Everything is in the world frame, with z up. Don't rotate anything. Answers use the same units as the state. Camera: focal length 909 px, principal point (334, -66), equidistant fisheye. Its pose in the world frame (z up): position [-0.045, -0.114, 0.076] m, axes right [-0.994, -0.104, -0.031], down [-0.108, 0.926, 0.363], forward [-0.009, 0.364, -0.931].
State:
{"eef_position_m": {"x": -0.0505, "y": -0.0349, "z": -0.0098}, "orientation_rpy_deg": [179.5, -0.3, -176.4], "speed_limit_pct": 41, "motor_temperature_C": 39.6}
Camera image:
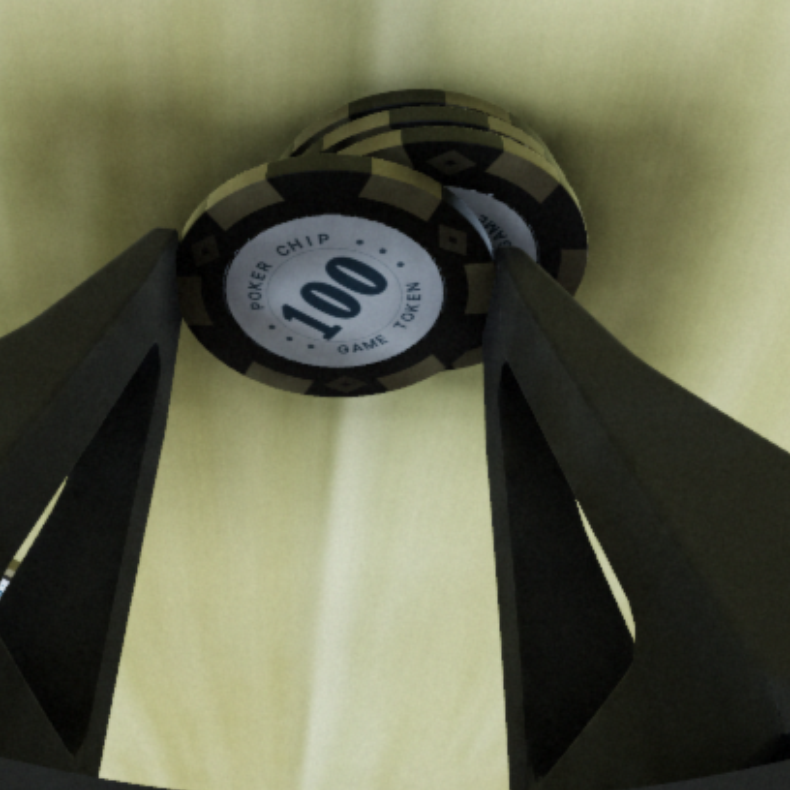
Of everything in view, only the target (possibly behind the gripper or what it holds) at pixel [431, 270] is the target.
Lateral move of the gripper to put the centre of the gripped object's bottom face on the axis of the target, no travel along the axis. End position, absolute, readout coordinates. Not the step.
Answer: {"x": -0.0624, "y": -0.0374, "z": -0.0098}
